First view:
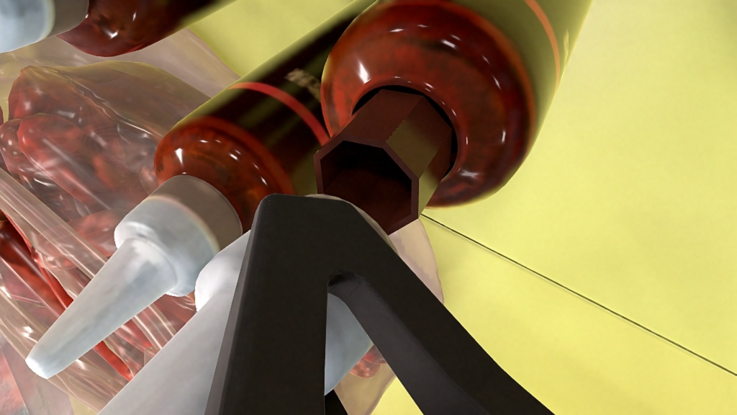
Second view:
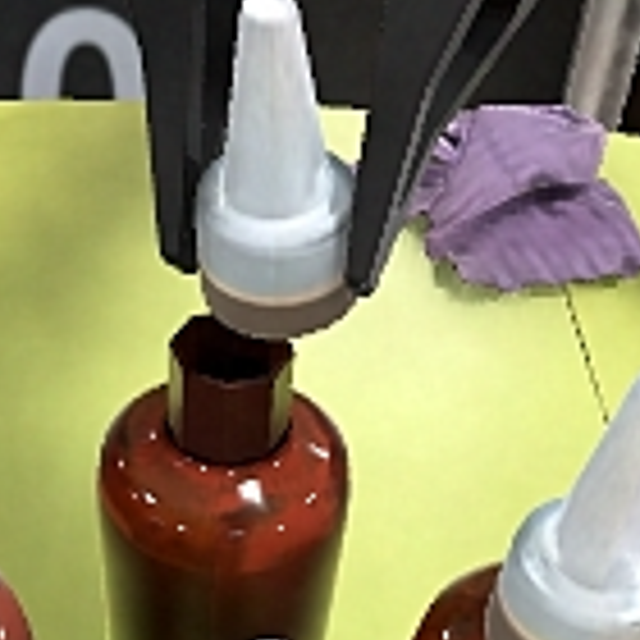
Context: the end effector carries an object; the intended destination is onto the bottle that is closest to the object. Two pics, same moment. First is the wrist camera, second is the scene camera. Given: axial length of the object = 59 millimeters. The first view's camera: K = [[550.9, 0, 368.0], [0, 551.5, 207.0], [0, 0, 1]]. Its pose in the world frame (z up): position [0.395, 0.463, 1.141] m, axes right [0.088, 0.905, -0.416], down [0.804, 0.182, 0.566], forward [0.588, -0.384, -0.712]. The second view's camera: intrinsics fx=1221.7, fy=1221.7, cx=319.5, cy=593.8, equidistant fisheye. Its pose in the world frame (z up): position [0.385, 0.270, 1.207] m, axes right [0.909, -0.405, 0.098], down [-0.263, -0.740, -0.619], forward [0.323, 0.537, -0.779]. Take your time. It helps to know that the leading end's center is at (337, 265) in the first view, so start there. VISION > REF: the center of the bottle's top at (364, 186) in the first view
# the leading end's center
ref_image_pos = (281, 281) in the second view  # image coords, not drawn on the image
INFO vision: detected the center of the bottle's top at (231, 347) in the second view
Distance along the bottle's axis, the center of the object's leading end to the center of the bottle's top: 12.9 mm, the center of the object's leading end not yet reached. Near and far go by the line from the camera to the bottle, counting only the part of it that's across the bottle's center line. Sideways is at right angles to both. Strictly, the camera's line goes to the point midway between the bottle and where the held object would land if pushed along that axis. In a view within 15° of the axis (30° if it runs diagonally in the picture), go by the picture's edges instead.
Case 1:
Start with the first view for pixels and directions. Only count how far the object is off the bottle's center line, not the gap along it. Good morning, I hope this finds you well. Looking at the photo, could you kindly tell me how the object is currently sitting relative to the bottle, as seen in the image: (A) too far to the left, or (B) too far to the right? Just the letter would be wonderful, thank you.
B
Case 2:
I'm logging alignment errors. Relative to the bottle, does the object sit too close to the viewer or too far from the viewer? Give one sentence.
It sits too far from the viewer.
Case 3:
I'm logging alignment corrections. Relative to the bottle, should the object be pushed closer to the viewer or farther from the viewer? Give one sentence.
It should be pushed closer to the viewer.
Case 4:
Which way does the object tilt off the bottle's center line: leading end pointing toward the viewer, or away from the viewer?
away
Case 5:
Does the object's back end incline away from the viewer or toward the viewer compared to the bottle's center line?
toward
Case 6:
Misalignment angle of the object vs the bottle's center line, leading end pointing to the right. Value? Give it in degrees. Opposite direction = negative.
9.6
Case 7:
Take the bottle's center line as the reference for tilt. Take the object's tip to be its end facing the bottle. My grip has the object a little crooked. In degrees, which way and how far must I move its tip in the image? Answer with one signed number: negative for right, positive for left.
9.6°
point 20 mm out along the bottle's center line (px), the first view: (311, 254)
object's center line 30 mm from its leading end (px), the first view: (216, 373)
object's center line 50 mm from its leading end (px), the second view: (268, 42)
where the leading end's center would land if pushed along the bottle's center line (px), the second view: (276, 338)
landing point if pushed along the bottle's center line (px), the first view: (368, 222)
